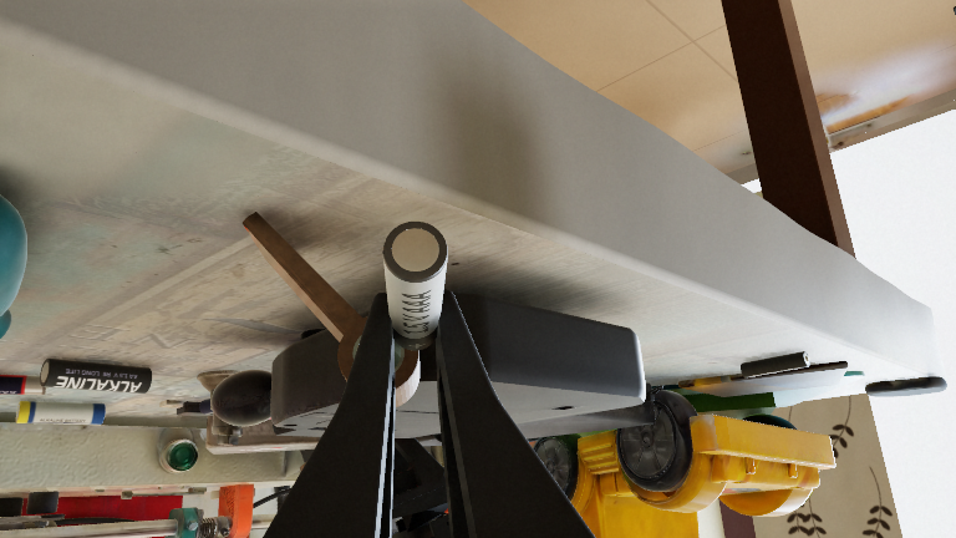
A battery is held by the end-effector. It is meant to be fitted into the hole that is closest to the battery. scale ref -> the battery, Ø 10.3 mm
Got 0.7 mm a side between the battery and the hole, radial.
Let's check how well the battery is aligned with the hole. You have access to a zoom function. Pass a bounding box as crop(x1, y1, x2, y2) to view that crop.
crop(330, 210, 550, 430)
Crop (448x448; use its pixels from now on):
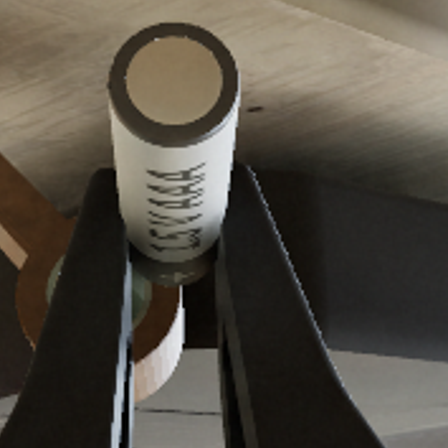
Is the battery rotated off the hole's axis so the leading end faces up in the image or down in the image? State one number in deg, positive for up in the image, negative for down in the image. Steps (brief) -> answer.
Leading end at (172, 244)
30 mm back along its center line: (173, 144)
If it were straight, that would be at (169, 159)
The difference has a component of 15.7 px up in the image
At about 11.1 px/mm, that's 15.7 / 11.1 = 1.4 mm
Its back end leans asin(1.4 / 30) = 3° that way, so its leading end points down in the image
=> -3
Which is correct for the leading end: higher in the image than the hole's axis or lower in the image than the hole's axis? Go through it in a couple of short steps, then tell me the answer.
Leading end at (172, 244), hole at (99, 291)
Gap along the axis ≈ 33.9 mm
Pushed straight in, it lands at (175, 308)
Its miss has a component of 15.5 px down in the image
Scale that way ≈ 7.69 px/mm
Offset = 15.5 / 7.69 = 2.0 mm
=> Lower
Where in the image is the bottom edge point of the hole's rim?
(97, 336)
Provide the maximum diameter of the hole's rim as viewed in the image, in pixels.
92 px
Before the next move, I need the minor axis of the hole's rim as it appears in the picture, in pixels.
88 px
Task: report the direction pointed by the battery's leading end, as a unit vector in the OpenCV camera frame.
[-0.09, 0.37, 0.93]
